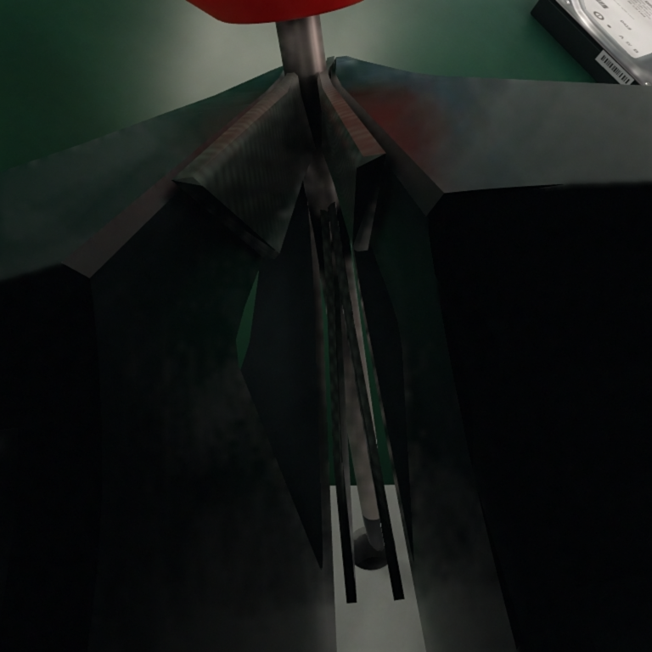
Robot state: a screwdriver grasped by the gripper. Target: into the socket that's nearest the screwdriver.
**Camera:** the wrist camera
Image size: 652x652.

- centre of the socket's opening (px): [371, 547]
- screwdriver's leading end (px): [379, 548]
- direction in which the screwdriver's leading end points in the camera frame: [0.14, 0.79, 0.60]
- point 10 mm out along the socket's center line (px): [367, 520]
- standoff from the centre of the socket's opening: 4.4 mm
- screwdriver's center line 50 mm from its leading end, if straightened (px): [356, 375]
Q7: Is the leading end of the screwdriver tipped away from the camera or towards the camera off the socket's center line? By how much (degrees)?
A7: towards, 1 degree
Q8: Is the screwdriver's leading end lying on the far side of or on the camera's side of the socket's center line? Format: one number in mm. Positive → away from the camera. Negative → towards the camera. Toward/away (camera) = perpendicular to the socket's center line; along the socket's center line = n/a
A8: -3.4
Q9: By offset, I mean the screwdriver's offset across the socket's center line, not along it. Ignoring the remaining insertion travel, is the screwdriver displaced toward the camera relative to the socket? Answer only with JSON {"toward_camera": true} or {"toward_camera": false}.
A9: {"toward_camera": true}
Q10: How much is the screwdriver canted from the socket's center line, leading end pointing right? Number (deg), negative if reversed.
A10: +1
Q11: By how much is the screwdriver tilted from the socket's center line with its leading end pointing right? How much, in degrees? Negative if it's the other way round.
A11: +1
